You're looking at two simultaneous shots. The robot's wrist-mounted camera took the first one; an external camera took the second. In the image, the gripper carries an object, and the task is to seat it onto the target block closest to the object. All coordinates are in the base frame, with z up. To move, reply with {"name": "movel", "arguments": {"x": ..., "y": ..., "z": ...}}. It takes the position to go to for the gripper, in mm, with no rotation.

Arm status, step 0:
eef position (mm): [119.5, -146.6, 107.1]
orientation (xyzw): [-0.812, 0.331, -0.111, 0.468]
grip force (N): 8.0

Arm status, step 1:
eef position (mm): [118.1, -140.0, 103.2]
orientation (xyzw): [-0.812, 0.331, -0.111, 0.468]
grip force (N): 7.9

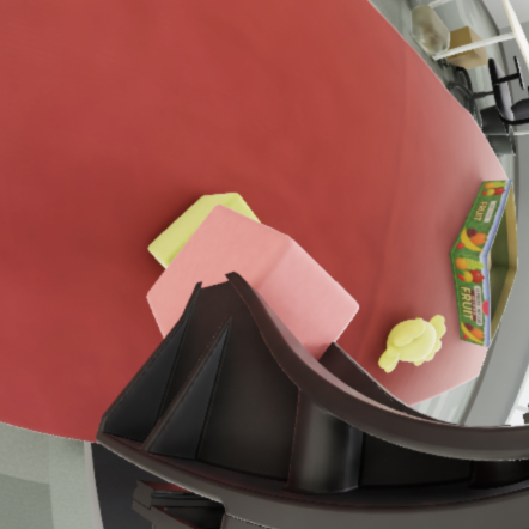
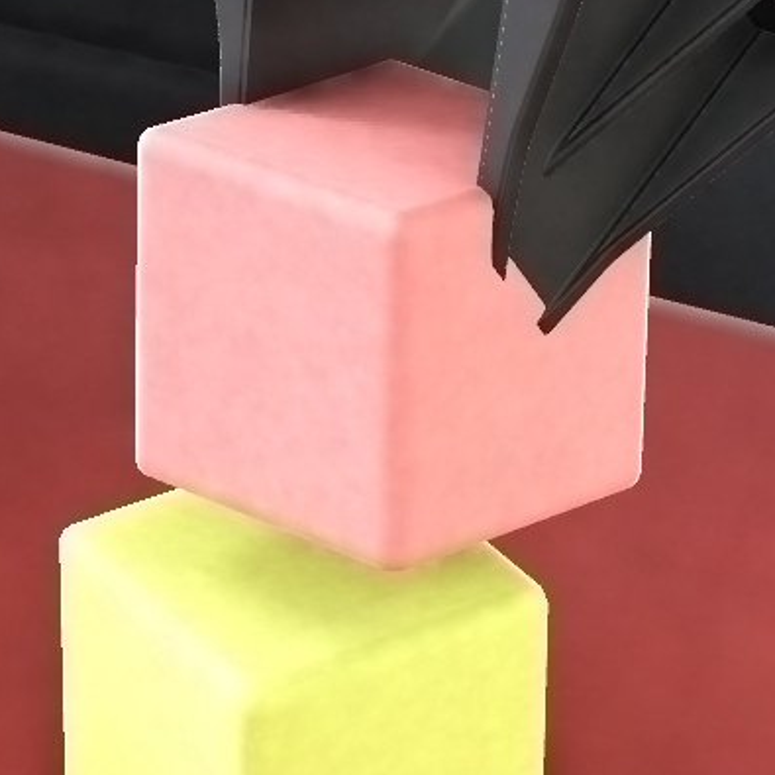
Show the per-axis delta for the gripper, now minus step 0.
[-1.4, 6.6, -3.9]
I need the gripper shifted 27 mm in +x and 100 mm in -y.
{"name": "movel", "arguments": {"x": 145.1, "y": -240.0, "z": 103.2}}
